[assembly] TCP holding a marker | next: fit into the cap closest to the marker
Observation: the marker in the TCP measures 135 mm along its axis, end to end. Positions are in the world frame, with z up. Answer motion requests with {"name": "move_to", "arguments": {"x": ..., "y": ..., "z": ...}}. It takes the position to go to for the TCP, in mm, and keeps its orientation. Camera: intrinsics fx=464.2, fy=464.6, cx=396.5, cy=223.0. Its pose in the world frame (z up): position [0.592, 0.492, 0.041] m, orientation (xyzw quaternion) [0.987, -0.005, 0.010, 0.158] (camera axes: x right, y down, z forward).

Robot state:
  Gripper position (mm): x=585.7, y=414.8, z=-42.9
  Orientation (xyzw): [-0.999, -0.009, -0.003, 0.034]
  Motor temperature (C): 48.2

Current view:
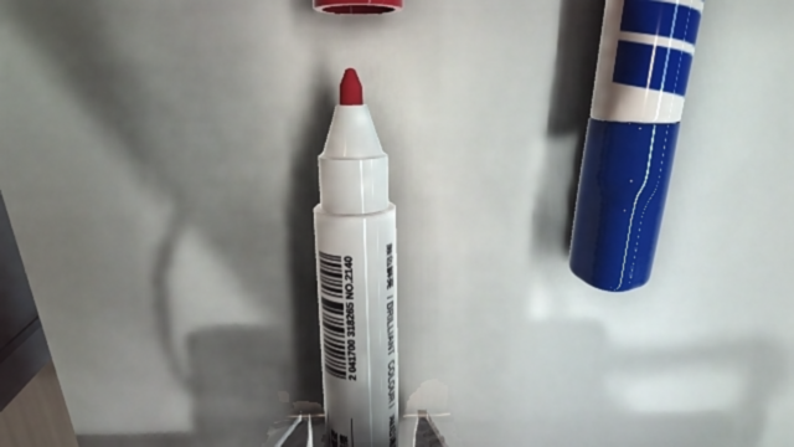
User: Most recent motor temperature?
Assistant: 48.2 C
